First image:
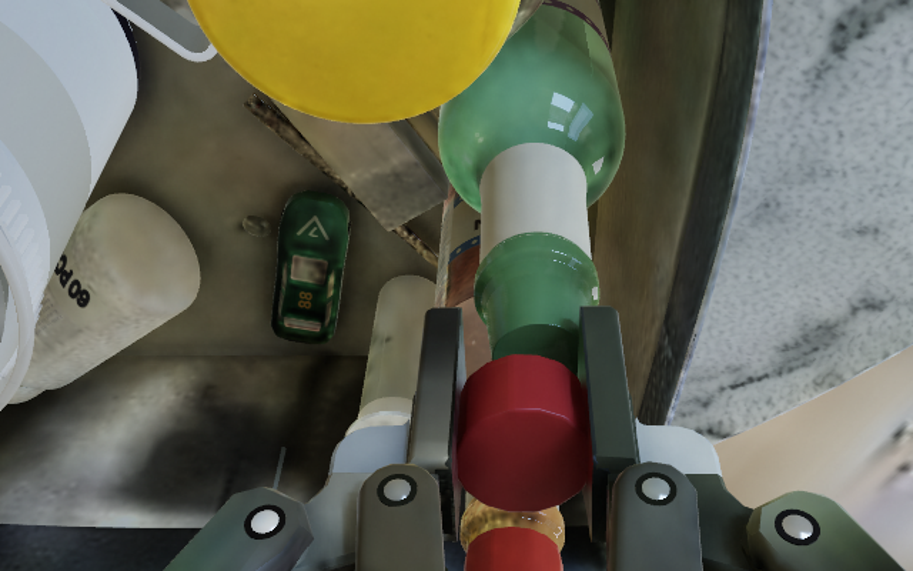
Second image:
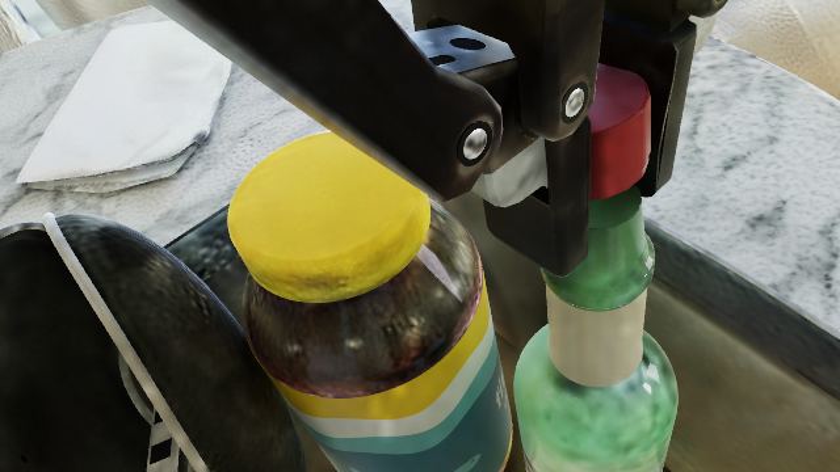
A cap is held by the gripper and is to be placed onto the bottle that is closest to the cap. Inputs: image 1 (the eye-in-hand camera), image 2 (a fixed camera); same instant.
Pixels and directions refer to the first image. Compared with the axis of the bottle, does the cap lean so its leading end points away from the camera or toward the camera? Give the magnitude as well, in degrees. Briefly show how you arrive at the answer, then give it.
If it were straight, the cap would be seen about 46° from end-on
It's seen about 41° from end-on
Its back end leans 46 - 41 = 5° toward the camera, so its leading end points away from the camera
Answer: 5 degrees away
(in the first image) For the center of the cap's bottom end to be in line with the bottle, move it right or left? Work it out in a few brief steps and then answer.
Leading end at [522, 405], bottle at [538, 359]
Gap along the axis ≈ 12.4 mm
Pushed straight on, it lands at [521, 357]
Its miss has a component of 17.7 px left
Scale that way ≈ 5.34 px/mm
Offset = 17.7 / 5.34 = 3.3 mm
Answer: Right
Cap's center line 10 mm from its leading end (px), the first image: [523, 444]
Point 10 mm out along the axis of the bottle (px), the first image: [540, 397]
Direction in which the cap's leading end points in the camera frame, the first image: [0.04, -0.55, 0.84]
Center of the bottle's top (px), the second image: [597, 197]
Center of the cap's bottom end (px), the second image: [585, 161]
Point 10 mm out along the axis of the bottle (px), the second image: [597, 161]
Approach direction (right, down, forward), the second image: [0.19, 0.66, 0.73]
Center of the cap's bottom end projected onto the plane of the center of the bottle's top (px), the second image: [585, 205]
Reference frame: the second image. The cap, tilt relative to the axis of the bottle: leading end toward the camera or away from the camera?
Toward
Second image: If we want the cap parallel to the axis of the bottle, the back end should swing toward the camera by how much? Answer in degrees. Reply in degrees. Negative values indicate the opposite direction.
4
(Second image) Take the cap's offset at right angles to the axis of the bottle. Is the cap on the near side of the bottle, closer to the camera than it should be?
Yes
